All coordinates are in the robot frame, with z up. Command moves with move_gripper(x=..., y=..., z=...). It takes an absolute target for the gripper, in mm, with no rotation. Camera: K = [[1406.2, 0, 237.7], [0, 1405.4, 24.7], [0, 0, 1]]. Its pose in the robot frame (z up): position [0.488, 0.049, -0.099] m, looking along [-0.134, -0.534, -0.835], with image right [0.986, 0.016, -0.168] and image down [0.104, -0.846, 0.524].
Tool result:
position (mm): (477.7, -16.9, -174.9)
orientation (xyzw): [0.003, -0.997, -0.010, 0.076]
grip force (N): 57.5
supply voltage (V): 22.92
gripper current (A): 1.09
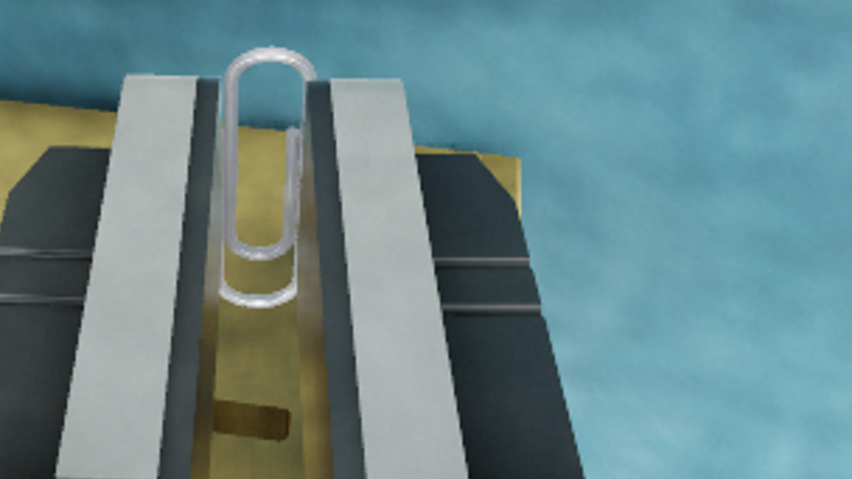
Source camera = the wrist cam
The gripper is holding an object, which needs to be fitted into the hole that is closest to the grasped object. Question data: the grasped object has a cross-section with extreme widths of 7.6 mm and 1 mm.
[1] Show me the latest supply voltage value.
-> 22.92 V
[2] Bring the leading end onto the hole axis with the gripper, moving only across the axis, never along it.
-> move_gripper(x=476.0, y=-16.9, z=-173.1)
